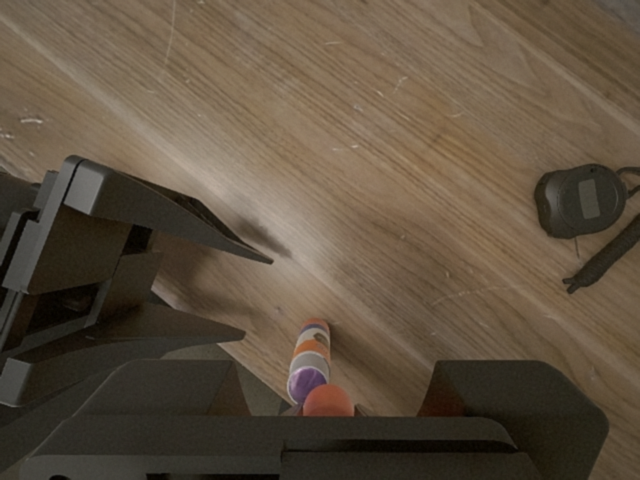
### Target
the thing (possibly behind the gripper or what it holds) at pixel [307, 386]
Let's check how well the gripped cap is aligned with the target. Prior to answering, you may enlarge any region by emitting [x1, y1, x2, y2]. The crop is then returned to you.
[250, 330, 380, 460]
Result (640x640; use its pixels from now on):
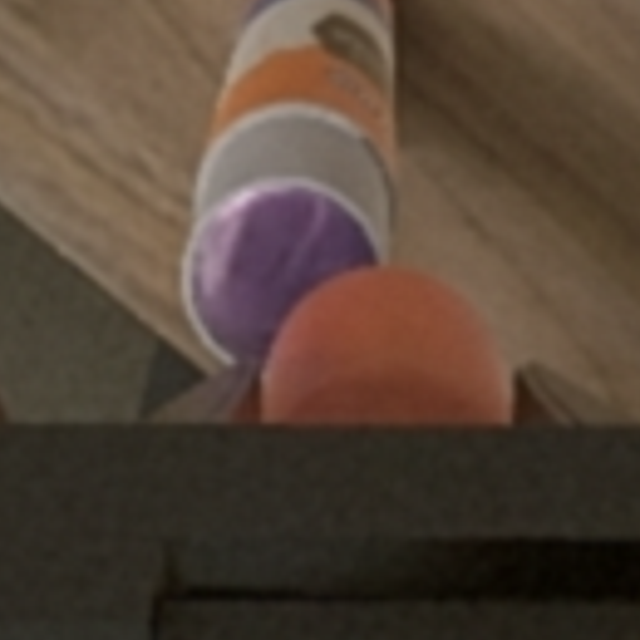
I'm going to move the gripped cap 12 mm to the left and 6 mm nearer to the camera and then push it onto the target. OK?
Not yet. Swing the gripped cap's rear end 7° further from the camera, pivoting on its leading end. Then make that move, and guide it straight on.
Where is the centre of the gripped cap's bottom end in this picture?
[385, 392]
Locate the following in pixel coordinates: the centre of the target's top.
[284, 280]
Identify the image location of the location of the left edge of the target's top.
[181, 272]
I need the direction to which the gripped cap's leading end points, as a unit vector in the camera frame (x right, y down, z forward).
[0.02, 0.10, 0.99]
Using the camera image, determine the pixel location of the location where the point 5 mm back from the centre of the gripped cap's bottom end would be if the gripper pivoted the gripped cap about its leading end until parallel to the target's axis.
[385, 420]
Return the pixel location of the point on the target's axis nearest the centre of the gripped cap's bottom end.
[278, 327]
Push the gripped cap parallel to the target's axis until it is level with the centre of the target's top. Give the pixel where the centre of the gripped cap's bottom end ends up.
[385, 341]
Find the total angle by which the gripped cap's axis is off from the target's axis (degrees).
7°
